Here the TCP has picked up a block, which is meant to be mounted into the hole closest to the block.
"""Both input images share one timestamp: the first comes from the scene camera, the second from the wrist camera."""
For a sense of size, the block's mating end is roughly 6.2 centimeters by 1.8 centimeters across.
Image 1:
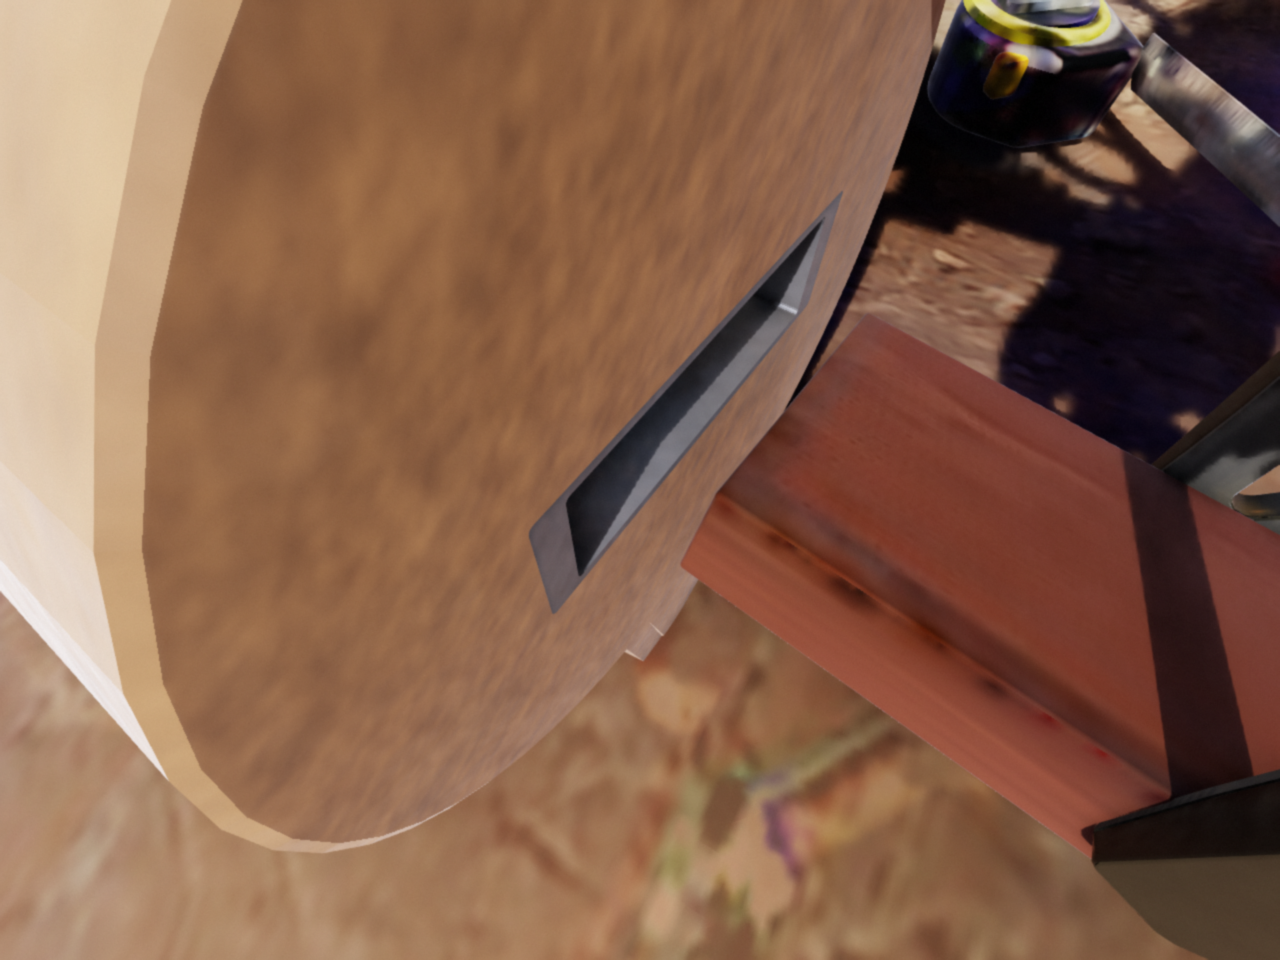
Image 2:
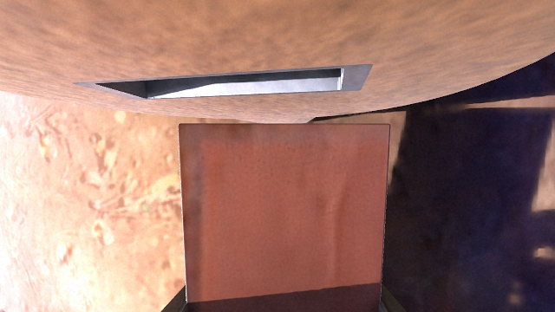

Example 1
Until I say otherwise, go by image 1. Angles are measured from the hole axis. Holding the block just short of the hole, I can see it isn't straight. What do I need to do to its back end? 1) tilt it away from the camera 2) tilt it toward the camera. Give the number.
2

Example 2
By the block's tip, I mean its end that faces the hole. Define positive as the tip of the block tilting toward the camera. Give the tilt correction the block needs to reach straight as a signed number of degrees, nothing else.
-4

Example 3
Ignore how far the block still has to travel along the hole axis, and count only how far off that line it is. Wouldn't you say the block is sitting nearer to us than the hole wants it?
No

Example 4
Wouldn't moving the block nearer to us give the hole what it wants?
Yes

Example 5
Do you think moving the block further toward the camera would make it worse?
No

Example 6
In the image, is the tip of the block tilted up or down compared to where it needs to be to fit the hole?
up

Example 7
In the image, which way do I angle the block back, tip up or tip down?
Tip down

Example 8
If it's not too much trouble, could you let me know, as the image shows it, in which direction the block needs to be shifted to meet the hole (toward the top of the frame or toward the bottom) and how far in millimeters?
Toward the top of the frame, 1 mm

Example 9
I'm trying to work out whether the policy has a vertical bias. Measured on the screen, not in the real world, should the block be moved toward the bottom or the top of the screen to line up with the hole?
Top

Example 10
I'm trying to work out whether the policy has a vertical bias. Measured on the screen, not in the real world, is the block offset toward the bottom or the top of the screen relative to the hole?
Bottom
